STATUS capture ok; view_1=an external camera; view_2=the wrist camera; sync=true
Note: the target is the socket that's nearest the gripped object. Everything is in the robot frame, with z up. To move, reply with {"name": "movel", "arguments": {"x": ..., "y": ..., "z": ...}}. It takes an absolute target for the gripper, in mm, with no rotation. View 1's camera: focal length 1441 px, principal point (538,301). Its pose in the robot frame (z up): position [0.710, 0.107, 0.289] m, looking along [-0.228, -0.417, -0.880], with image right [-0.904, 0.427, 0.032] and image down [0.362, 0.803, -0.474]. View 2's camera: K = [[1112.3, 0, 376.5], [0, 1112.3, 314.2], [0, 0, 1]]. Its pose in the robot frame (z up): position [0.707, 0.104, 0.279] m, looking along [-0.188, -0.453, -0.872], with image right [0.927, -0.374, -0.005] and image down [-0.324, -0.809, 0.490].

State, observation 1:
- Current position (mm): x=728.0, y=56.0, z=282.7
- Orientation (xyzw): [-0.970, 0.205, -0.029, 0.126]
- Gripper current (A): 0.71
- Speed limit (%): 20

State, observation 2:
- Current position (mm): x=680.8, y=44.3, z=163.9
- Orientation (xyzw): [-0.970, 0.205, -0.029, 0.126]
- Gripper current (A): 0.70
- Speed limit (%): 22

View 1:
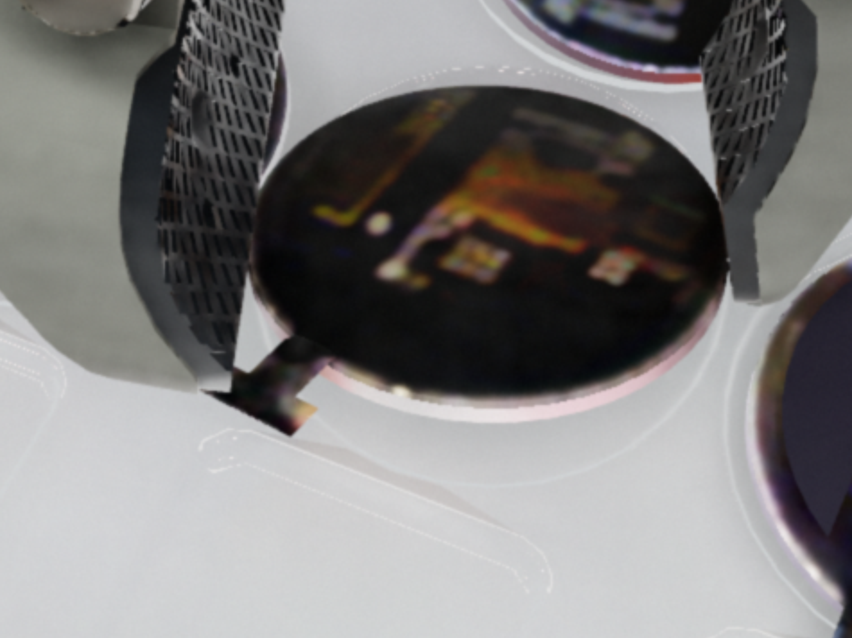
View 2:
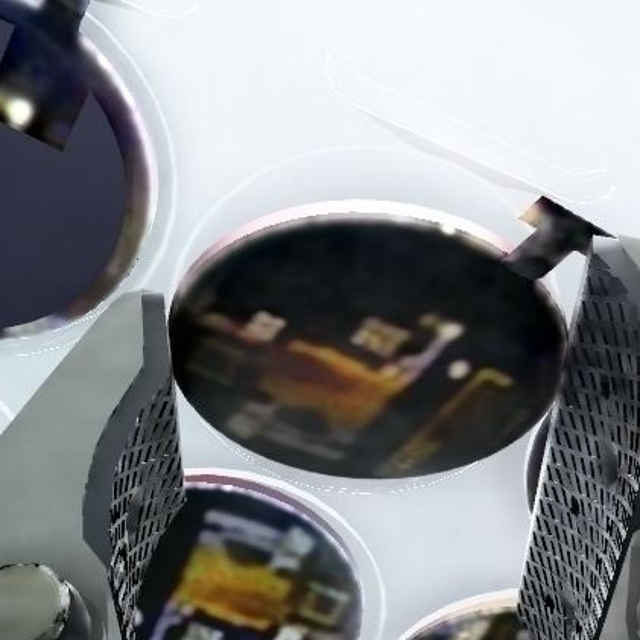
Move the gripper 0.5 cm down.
{"name": "movel", "arguments": {"x": 680.8, "y": 44.3, "z": 158.9}}
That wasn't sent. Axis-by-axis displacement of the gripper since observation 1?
x=-47.2, y=-11.7, z=-118.8
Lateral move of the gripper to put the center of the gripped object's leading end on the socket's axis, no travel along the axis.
{"name": "movel", "arguments": {"x": 679.4, "y": 41.6, "z": 163.9}}
